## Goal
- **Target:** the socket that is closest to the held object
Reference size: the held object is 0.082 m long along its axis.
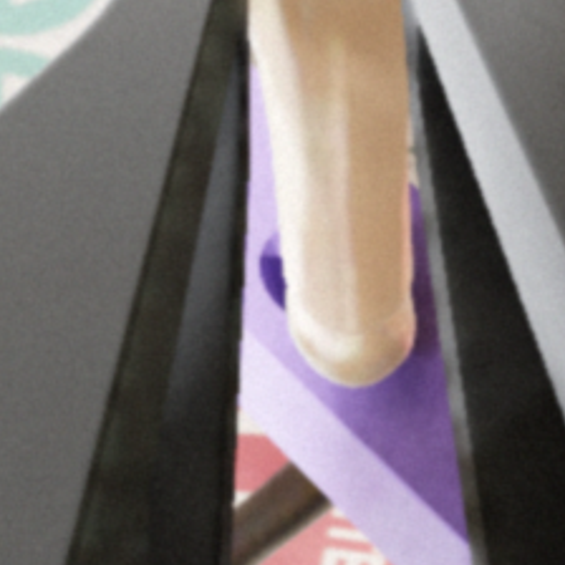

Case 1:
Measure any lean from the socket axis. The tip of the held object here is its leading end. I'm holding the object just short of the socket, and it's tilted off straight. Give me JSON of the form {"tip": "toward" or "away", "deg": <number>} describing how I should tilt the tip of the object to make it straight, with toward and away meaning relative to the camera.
{"tip": "toward", "deg": 2}
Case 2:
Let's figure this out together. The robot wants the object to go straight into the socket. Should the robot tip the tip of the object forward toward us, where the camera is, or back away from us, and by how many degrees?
Forward toward us, 2 degrees.
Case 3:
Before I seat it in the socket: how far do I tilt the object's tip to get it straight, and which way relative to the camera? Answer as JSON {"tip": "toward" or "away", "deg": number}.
{"tip": "toward", "deg": 2}
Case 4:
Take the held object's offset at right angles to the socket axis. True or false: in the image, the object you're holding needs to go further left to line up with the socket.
True
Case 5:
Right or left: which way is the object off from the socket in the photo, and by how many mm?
Right, 1.4 mm
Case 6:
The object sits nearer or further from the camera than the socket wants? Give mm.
Nearer, 9.9 mm.
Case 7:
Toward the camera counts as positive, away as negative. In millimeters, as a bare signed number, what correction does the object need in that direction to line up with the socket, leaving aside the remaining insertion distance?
-9.9
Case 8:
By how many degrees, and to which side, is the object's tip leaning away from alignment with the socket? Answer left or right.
8 degrees, left
